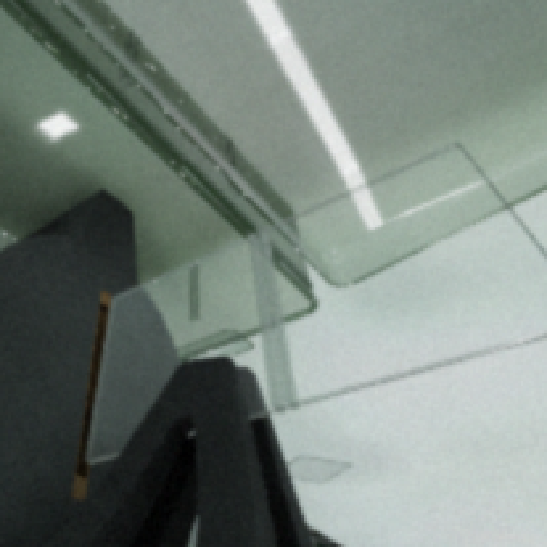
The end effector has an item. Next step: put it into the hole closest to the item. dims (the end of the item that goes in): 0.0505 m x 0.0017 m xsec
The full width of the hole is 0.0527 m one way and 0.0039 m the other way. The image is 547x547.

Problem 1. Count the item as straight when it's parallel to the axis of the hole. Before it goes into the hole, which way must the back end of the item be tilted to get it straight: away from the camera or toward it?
The back end must be tilted 4° toward the camera.
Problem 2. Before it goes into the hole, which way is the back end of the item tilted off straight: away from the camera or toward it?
The back end is tilted 4° away from the camera.
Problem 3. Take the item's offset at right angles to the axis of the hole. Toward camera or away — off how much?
5.8 mm toward the camera.
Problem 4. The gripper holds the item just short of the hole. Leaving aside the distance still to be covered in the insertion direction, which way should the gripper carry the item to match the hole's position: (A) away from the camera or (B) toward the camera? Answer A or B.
A
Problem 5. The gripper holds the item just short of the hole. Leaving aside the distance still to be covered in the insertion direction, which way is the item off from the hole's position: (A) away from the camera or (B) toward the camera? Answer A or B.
B
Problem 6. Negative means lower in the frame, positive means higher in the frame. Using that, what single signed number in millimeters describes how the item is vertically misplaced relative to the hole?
+1.9 mm
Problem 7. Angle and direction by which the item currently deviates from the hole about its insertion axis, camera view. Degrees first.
4° clockwise
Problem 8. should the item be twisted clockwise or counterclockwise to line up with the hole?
counterclockwise
